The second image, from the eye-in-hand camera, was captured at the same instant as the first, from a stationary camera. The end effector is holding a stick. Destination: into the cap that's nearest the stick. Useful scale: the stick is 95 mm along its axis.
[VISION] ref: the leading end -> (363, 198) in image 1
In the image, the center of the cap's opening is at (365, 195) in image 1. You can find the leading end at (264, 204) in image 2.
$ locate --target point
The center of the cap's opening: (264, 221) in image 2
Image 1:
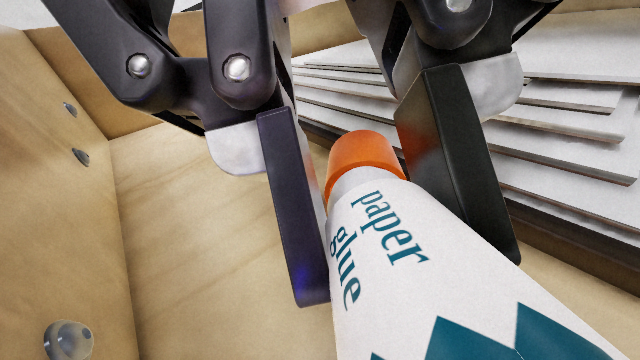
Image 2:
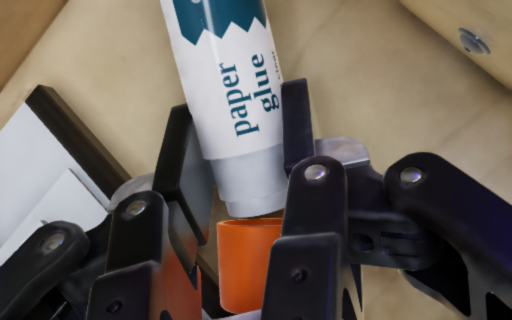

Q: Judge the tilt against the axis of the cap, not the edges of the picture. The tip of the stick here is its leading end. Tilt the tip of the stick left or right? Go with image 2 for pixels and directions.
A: Left
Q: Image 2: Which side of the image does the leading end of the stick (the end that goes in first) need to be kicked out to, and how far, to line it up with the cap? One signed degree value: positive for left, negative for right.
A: 13°
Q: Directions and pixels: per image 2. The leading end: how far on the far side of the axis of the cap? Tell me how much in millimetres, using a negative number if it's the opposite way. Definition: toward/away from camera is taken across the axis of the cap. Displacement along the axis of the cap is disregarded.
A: -3.6
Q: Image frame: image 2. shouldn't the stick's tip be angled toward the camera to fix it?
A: yes
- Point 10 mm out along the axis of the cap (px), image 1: (368, 217)
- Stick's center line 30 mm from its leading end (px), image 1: (403, 274)
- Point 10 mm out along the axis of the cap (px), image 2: (264, 187)
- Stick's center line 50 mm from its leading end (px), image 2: (218, 27)
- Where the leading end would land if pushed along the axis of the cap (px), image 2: (264, 223)
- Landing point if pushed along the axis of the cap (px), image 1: (362, 187)
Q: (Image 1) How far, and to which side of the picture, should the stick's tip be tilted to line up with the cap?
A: 10° to the right
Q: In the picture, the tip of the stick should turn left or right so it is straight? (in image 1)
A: right
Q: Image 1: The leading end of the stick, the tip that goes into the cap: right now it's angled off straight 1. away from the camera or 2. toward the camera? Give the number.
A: 1
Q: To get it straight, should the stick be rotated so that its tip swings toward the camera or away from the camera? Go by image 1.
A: Toward the camera
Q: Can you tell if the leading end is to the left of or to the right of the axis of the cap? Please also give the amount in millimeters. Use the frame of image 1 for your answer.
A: Left, 0.6 mm
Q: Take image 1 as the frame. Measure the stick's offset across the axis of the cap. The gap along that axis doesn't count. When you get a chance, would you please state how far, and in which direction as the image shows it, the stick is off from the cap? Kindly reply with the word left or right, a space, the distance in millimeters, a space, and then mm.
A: left 0.6 mm
